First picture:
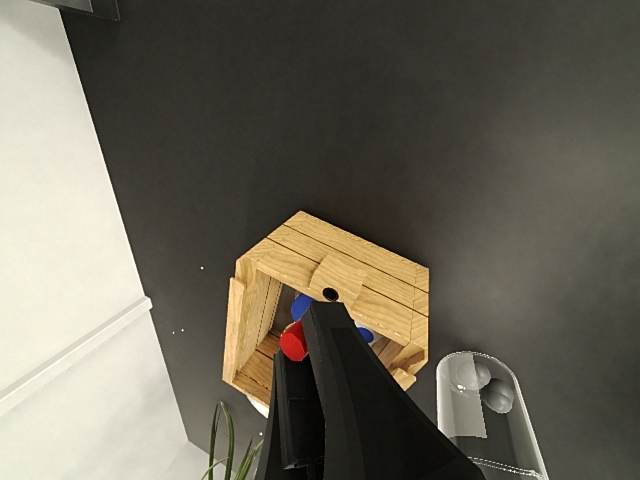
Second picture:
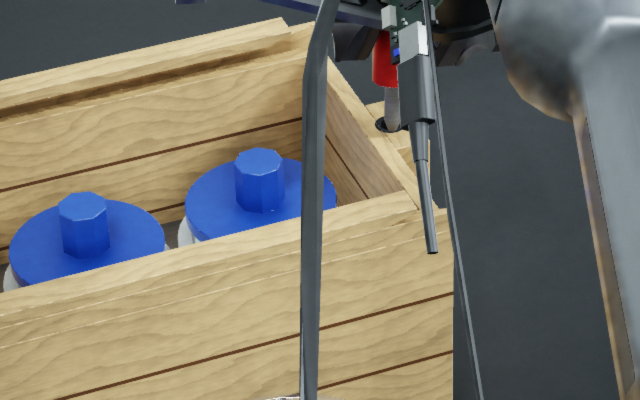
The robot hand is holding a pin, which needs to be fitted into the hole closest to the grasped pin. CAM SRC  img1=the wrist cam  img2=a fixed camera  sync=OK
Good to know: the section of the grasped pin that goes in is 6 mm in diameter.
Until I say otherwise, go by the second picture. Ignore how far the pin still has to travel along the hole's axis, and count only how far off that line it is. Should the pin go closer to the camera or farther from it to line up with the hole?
Farther

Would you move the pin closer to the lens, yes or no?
No

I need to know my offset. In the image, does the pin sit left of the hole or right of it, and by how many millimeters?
Right of it, 0.7 mm

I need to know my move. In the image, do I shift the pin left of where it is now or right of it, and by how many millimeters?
Left of it, 0.7 mm

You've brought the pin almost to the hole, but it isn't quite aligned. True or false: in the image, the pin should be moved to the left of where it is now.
True

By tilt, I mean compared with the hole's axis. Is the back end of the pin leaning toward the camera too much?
No

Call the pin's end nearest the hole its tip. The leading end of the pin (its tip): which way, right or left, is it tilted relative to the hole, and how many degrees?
Left, 2.2°

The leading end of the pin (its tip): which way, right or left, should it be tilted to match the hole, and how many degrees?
Right, 2.2°
